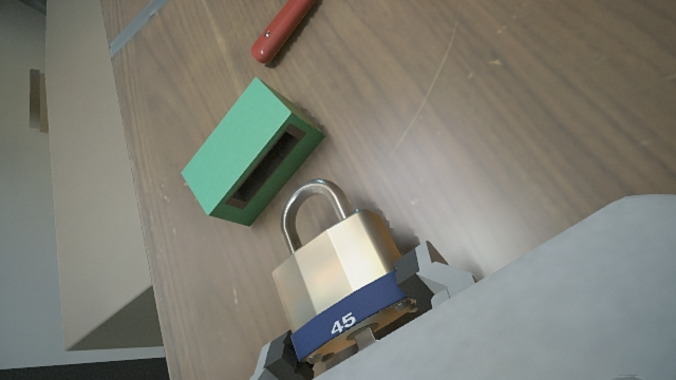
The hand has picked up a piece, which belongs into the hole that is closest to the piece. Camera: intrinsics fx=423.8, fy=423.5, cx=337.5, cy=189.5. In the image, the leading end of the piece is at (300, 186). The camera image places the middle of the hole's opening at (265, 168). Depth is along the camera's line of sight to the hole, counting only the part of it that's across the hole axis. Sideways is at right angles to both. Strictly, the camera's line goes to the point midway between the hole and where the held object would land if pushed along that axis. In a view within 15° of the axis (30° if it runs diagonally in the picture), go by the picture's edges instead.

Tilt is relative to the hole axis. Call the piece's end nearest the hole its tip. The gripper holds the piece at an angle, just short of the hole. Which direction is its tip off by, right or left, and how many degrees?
Right, 14 degrees
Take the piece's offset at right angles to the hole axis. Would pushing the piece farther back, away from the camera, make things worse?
No
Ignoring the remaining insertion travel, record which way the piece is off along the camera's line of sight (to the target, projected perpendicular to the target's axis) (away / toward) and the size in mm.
Toward, 8.6 mm
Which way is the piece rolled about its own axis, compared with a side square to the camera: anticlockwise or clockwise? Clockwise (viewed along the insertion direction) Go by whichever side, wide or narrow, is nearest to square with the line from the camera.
anticlockwise
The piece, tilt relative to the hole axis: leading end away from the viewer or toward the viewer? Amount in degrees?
toward, 3 degrees
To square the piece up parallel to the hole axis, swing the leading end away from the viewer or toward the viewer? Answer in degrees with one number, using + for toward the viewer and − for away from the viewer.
-3
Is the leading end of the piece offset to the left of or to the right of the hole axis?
right
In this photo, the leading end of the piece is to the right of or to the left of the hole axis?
right
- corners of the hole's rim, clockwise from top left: (285, 131), (299, 139), (247, 202), (231, 197)
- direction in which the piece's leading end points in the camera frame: [-0.38, -0.78, 0.50]
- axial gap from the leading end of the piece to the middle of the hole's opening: 29.8 mm
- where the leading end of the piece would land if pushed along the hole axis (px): (269, 150)
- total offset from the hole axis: 11.3 mm
